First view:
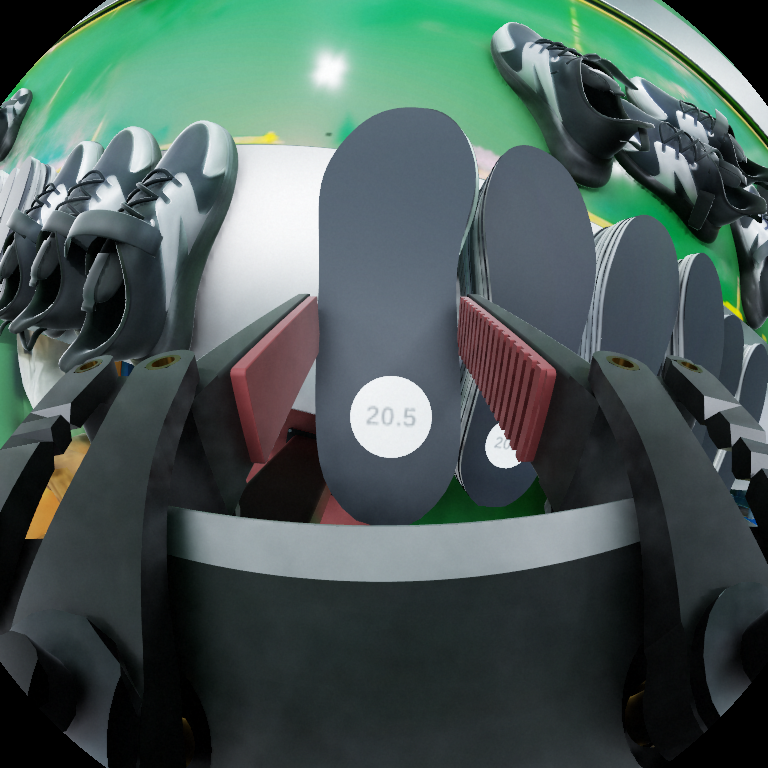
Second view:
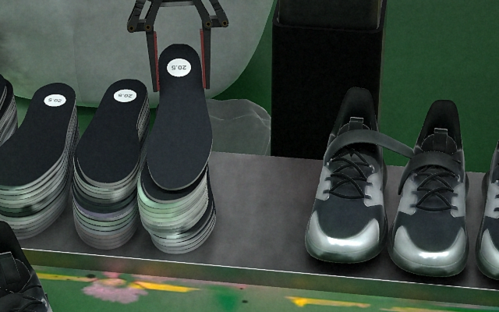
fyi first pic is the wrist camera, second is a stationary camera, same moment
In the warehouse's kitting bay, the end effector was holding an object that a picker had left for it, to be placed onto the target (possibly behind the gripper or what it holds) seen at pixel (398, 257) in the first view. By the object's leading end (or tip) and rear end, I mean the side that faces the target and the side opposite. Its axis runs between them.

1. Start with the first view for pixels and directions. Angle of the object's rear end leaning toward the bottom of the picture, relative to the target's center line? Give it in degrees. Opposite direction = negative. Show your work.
Leading end at [387, 246]
10 mm back along its center line: [388, 232]
If it were straight, that would be at [387, 239]
The difference has a component of 6.8 px toward the top of the picture
At about 2.25 px/mm, that's 6.8 / 2.25 = 3.0 mm
Its rear end leans asin(3.0 / 10) = 17° that way, so its leading end points toward the bottom of the picture
Answer: -17

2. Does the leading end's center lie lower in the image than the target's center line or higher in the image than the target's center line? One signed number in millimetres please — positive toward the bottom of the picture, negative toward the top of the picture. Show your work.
Leading end at [387, 246], target at [398, 257]
Gap along the axis ≈ 39.7 mm
Pushed straight on, it lands at [387, 266]
Its miss has a component of 8.7 px toward the bottom of the picture
Scale that way ≈ 1.71 px/mm
Offset = 8.7 / 1.71 = 5.1 mm
Answer: 5.1
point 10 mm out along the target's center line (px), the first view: [399, 253]
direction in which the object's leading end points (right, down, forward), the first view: [-0.01, 0.18, 0.98]
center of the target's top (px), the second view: [179, 146]
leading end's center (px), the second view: [183, 115]
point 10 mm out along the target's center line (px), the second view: [179, 139]
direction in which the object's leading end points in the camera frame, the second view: [-0.01, 0.62, 0.78]
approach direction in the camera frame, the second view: [0.00, 0.83, 0.56]
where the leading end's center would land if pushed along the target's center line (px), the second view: [184, 143]

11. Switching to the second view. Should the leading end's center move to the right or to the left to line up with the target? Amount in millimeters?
left, 5.9 mm

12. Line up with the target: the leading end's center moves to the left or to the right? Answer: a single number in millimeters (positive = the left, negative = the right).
5.9
